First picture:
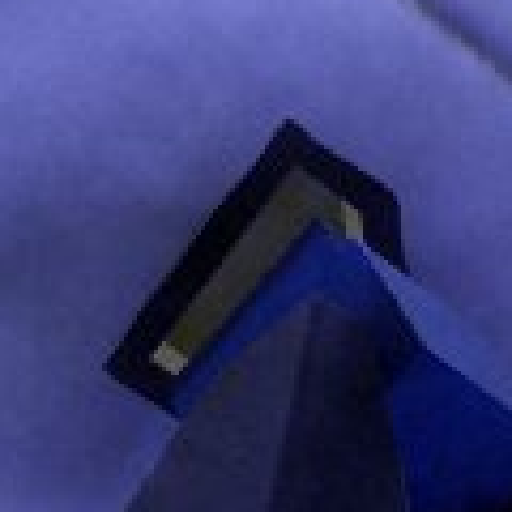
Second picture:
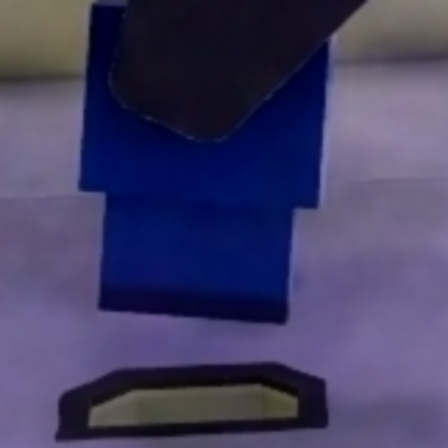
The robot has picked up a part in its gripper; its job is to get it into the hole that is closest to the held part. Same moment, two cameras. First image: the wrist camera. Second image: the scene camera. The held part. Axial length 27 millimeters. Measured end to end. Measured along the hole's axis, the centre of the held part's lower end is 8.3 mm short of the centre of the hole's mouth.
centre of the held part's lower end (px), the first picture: [281, 330]
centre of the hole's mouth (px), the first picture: [274, 299]
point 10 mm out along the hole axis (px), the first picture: [289, 327]
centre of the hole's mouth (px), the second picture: [193, 399]
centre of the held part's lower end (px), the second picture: [195, 311]
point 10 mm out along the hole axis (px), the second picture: [185, 293]
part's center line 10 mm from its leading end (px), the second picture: [202, 197]
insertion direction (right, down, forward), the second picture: [0.07, 0.96, 0.28]
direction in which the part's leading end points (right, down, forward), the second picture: [-0.07, 1.00, 0.05]
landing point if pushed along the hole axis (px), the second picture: [201, 399]
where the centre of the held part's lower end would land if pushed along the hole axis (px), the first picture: [269, 307]

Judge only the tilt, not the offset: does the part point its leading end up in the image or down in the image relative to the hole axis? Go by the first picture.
up

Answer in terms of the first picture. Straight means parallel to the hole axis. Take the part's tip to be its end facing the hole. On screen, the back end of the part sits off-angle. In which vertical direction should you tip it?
Up

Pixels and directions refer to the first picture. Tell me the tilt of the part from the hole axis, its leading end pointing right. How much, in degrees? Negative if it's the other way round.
-7

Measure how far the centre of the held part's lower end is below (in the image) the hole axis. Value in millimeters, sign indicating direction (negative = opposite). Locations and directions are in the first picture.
0.6

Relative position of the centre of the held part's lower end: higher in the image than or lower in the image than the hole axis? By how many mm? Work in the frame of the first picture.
0.6 mm lower
